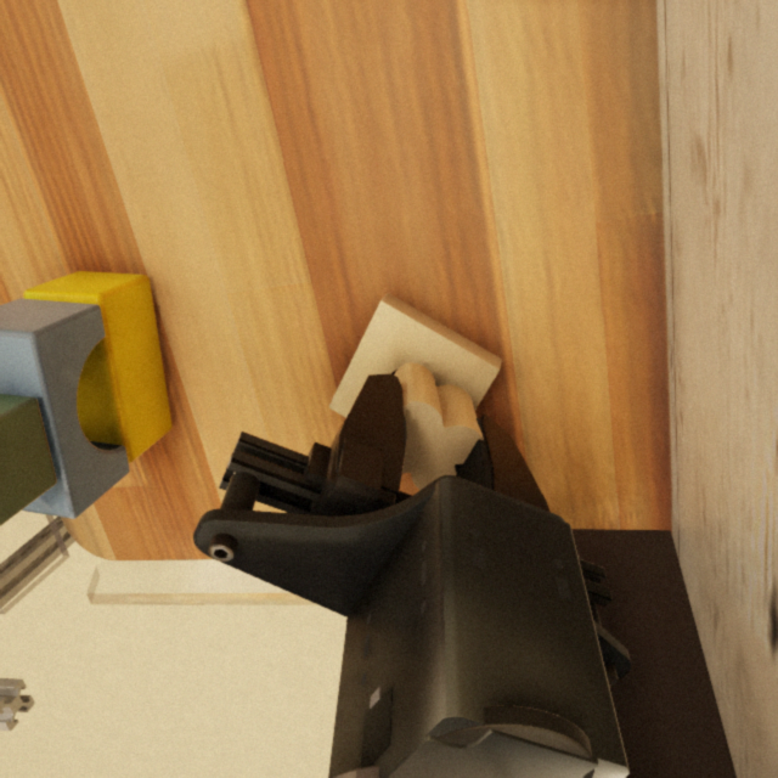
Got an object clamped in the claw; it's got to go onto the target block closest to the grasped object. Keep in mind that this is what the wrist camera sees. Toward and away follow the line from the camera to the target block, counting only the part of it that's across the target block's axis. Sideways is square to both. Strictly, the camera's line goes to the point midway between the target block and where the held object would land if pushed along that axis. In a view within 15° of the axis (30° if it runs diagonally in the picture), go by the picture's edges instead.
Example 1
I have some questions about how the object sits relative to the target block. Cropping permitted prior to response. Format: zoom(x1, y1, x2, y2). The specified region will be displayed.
zoom(240, 170, 640, 570)
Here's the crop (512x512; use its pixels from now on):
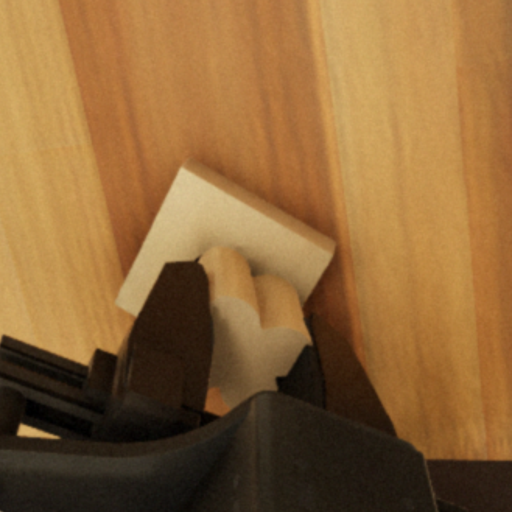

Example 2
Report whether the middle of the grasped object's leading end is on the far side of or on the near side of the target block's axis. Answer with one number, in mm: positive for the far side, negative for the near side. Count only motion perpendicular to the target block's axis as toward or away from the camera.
1.0

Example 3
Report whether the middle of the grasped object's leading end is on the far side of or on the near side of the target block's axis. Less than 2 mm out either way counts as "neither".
neither

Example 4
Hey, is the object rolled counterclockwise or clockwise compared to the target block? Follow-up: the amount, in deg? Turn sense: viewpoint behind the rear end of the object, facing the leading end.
clockwise, 7 degrees

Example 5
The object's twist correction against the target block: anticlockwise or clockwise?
The twist correction is anticlockwise.

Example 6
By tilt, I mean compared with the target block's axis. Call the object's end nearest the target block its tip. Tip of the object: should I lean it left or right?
Right.

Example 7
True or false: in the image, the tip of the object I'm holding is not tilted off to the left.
False

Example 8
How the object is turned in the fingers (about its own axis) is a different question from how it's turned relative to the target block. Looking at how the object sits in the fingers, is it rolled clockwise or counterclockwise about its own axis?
clockwise

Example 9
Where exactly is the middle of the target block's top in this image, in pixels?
(218,282)

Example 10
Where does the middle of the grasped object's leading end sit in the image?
(231,303)

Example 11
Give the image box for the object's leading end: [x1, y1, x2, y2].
[159, 237, 305, 364]

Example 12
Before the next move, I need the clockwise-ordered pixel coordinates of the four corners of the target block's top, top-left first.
(180,166), (338,253), (253,386), (110,308)

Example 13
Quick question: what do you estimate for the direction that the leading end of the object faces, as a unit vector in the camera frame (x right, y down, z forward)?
[-0.03, -0.44, 0.90]

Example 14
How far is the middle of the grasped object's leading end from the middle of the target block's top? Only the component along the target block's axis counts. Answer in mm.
5.3 mm

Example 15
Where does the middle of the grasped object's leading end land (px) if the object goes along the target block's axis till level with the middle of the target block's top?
(235,294)

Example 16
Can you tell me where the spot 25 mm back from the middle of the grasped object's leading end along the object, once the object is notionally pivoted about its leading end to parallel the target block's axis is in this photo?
(210,350)

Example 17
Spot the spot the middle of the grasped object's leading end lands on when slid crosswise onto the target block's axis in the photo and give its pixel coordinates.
(214,290)
